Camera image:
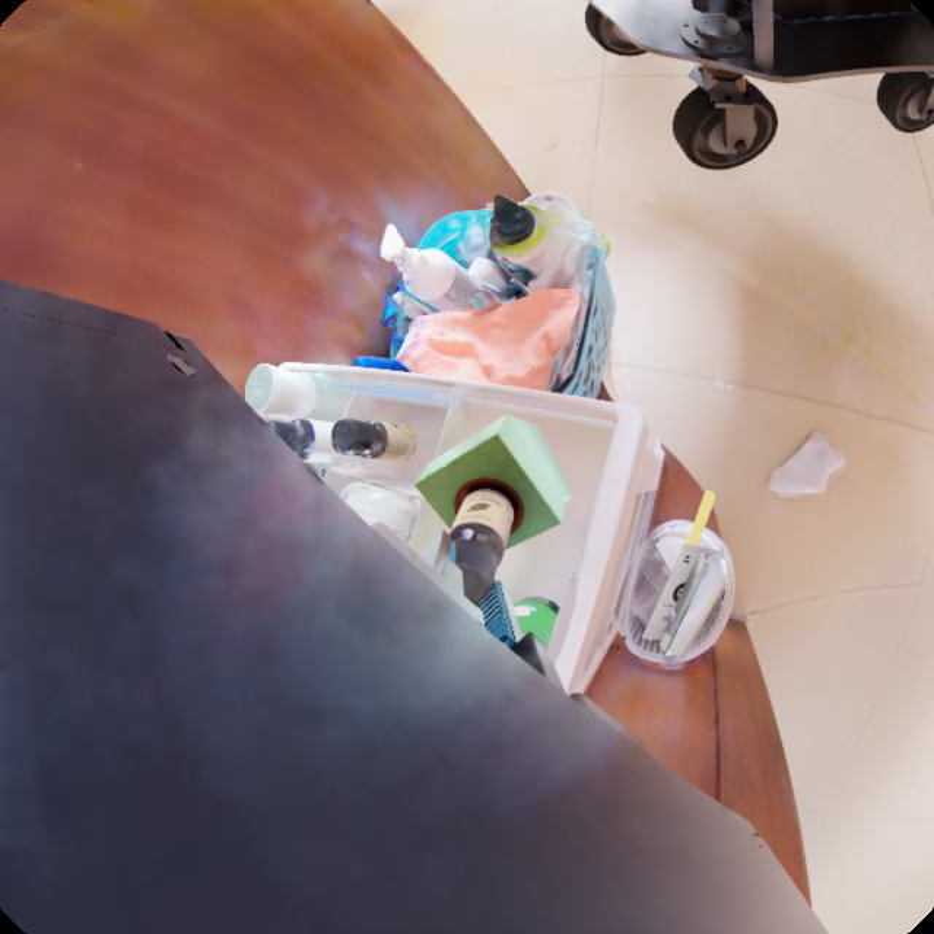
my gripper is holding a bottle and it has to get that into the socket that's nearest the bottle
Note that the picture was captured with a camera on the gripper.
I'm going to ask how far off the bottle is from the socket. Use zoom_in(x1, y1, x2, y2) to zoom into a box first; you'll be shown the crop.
zoom_in(360, 440, 530, 610)
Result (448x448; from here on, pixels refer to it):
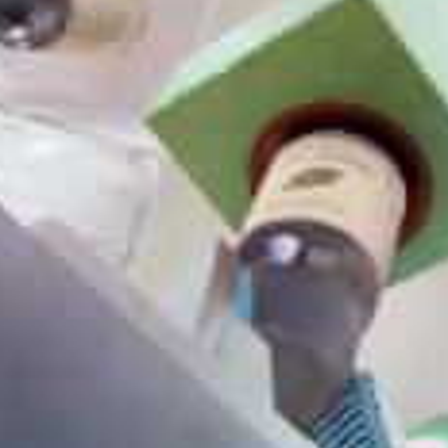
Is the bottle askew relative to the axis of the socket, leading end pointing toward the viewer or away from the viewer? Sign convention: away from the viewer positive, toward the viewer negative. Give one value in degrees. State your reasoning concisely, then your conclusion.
If it were straight, the bottle would be seen about 34° from end-on
It's seen about 29° from end-on
Its back end leans 34 - 29 = 5° toward the viewer, so its leading end points away from the viewer
Answer: 5
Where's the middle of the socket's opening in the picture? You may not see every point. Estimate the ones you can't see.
(339, 184)
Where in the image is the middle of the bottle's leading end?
(336, 191)
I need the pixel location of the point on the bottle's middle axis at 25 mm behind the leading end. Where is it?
(310, 264)
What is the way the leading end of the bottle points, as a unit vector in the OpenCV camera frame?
[0.20, -0.36, 0.91]
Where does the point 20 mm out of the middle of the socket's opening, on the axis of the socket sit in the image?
(314, 247)
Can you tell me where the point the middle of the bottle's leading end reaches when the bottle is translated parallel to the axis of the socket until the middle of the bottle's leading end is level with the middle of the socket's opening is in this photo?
(339, 182)
